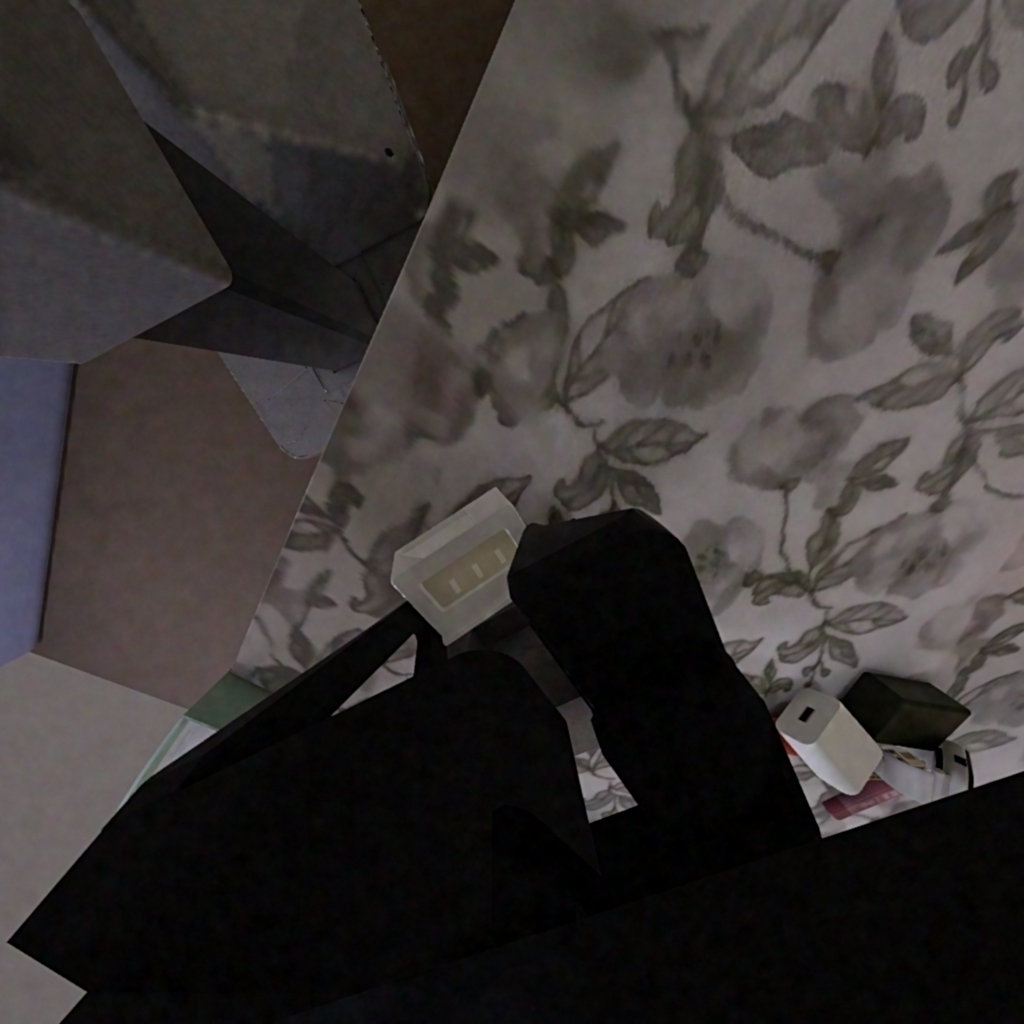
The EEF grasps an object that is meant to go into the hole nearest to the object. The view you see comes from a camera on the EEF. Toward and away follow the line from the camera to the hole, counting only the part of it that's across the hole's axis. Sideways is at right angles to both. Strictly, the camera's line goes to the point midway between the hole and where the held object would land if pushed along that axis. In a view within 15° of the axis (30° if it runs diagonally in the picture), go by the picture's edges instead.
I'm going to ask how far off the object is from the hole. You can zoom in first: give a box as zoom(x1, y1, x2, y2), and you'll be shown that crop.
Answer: zoom(410, 430, 700, 720)
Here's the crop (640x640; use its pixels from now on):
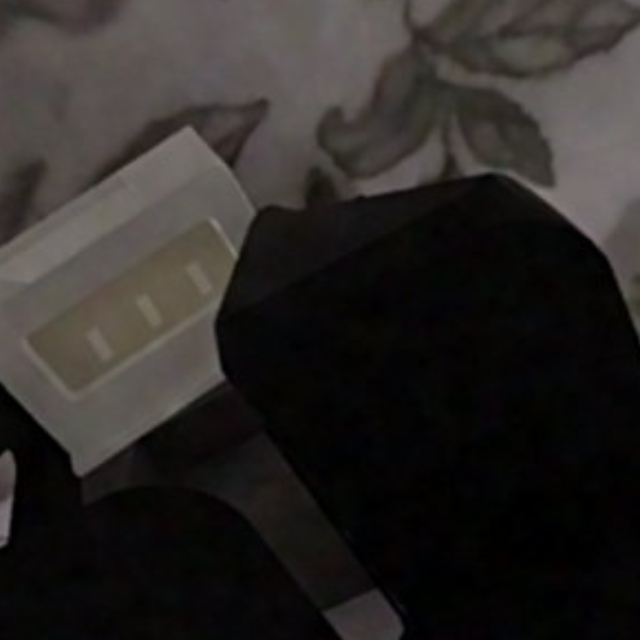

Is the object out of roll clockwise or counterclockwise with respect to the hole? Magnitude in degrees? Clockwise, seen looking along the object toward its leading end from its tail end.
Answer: counterclockwise, 14 degrees

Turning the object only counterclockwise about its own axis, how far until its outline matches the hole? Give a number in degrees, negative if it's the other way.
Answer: -14

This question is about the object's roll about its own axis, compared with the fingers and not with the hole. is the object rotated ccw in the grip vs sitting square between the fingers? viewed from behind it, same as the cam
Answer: yes

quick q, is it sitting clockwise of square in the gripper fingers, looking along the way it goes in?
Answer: no

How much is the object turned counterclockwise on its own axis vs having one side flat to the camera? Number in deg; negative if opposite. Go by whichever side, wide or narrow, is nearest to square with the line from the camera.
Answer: -9

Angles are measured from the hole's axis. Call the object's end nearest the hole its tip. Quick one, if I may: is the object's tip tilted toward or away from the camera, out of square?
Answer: Away

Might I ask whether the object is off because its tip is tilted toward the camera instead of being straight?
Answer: No

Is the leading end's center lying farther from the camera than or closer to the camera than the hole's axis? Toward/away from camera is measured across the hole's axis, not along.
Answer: farther
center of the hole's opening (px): (243, 433)
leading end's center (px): (185, 357)
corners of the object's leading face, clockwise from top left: (69, 392), (272, 256), (319, 316), (79, 479)
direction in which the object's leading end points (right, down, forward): [0.48, 0.77, 0.42]
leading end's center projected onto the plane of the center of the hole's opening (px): (231, 417)
